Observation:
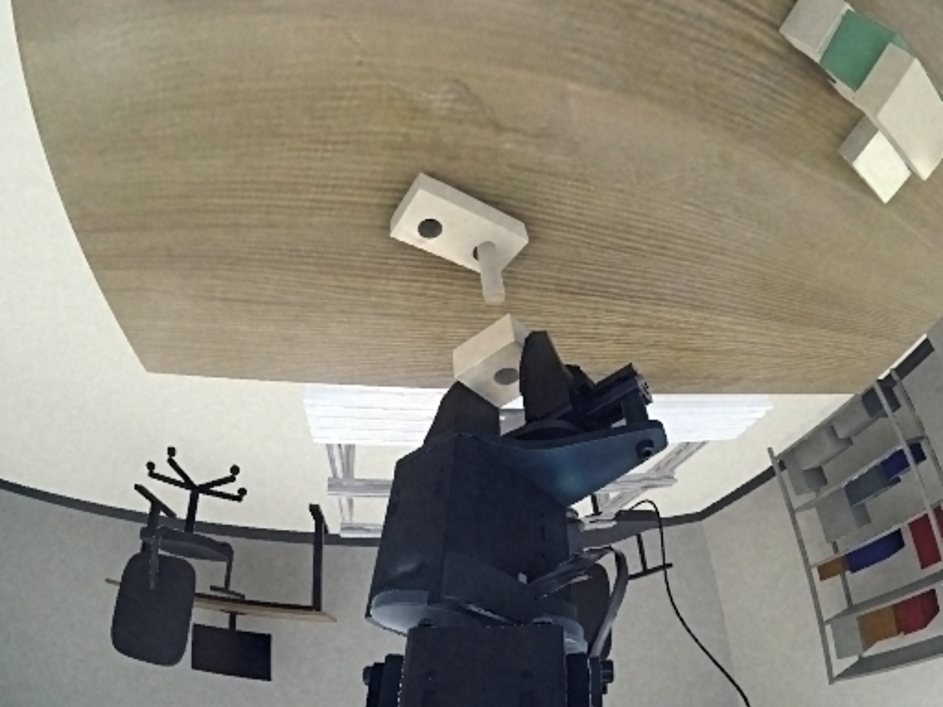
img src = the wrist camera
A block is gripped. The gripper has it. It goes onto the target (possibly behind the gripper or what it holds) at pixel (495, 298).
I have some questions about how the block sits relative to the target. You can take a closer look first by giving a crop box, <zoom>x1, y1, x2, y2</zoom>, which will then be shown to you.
<zoom>380, 240, 570, 430</zoom>
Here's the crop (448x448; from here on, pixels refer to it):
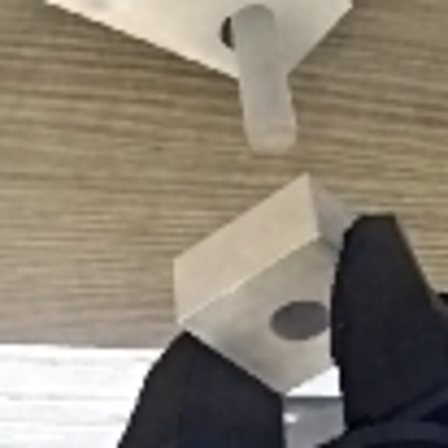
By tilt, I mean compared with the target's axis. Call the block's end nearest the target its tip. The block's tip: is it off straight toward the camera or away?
Away, by 6.5°.
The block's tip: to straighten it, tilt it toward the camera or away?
Toward, by 6.5°.
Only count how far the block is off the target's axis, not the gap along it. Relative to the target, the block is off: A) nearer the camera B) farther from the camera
B
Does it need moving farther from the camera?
No.
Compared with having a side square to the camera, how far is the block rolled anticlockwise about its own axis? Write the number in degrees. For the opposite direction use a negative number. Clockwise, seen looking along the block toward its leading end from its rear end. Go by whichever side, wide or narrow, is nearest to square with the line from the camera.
31.3
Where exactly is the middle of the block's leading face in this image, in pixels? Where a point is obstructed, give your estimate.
(289, 257)
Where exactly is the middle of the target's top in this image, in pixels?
(273, 138)
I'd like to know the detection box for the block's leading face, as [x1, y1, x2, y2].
[169, 168, 404, 334]
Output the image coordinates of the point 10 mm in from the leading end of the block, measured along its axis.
(296, 299)
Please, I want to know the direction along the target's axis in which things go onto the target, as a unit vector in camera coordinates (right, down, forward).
[-0.08, -0.79, 0.60]
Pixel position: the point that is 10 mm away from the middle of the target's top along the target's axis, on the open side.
(279, 179)
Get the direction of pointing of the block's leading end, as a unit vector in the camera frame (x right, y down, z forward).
[-0.08, -0.72, 0.69]
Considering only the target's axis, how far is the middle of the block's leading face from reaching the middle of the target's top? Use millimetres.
20.5 mm
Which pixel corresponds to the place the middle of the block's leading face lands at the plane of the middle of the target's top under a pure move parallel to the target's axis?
(275, 172)
